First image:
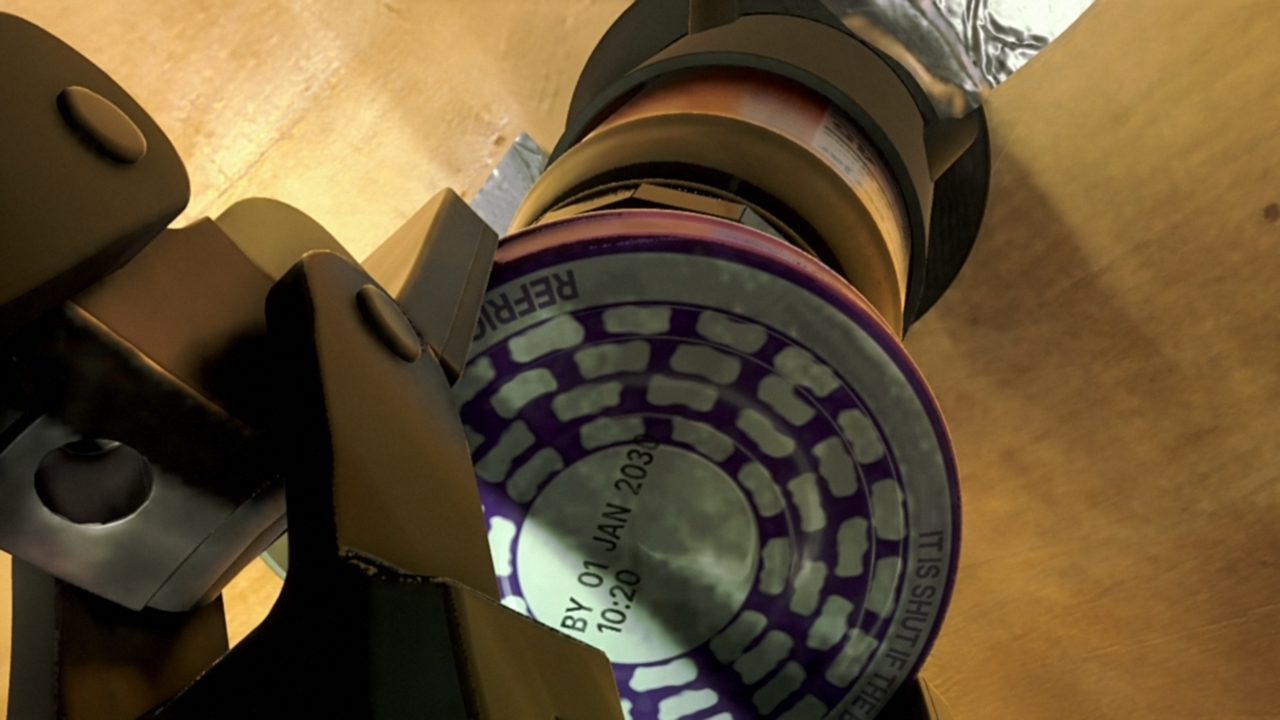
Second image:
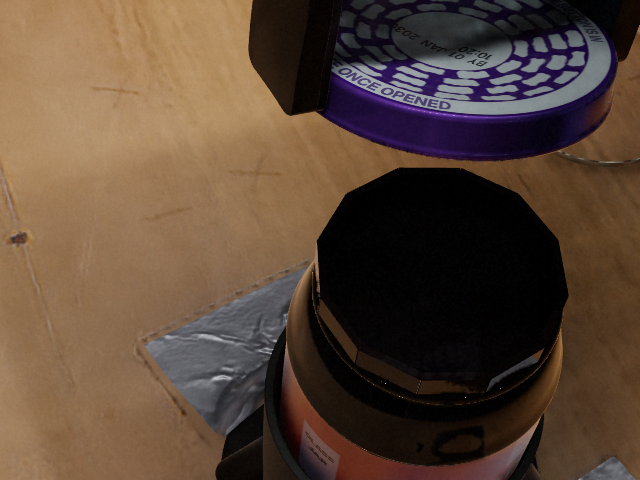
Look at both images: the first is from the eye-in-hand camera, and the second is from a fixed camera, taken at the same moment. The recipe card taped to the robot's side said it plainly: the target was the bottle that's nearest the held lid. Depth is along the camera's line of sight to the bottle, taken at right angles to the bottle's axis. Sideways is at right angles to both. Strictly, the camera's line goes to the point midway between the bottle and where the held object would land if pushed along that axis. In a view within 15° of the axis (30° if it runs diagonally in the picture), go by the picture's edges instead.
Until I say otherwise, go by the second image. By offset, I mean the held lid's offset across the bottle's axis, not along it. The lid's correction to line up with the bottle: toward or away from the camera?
Toward
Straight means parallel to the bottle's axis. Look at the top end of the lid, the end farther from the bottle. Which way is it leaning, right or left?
Left
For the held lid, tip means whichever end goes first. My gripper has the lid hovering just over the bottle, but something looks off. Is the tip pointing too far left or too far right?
Too far right.
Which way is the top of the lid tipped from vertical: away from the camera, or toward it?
away
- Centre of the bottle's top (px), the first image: (651, 392)
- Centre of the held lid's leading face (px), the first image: (631, 525)
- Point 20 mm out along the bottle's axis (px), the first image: (620, 452)
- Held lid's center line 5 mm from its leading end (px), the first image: (637, 547)
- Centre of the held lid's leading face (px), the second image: (446, 71)
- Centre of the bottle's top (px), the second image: (442, 267)
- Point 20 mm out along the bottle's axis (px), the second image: (456, 221)
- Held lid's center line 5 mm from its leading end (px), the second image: (450, 49)
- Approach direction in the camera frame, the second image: [-0.07, 0.54, 0.84]
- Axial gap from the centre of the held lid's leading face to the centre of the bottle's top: 56 mm
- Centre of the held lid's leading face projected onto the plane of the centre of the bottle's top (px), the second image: (410, 222)
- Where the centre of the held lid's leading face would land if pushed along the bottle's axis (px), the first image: (718, 332)
